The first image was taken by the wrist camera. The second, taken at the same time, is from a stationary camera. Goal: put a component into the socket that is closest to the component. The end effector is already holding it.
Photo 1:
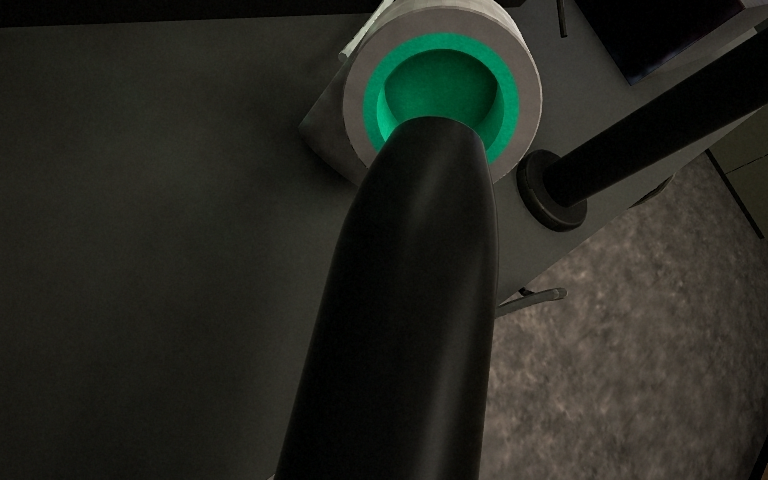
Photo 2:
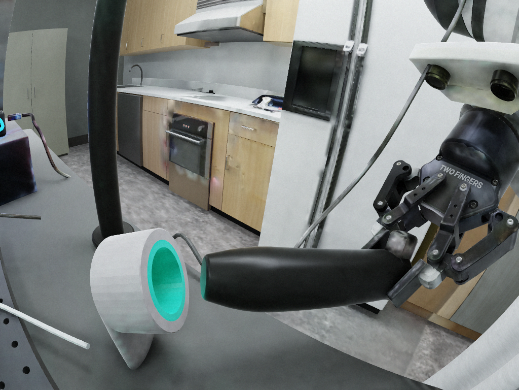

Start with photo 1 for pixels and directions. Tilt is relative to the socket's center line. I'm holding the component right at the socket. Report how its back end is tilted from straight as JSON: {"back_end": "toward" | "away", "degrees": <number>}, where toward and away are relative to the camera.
{"back_end": "away", "degrees": 28}
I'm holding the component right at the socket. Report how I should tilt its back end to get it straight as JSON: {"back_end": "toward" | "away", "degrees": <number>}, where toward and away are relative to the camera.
{"back_end": "toward", "degrees": 28}
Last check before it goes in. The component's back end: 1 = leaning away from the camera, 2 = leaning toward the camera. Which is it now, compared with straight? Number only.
1
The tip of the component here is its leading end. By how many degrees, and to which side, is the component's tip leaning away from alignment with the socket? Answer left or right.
7 degrees, right
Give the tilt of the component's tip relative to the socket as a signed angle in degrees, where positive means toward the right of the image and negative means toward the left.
+7°
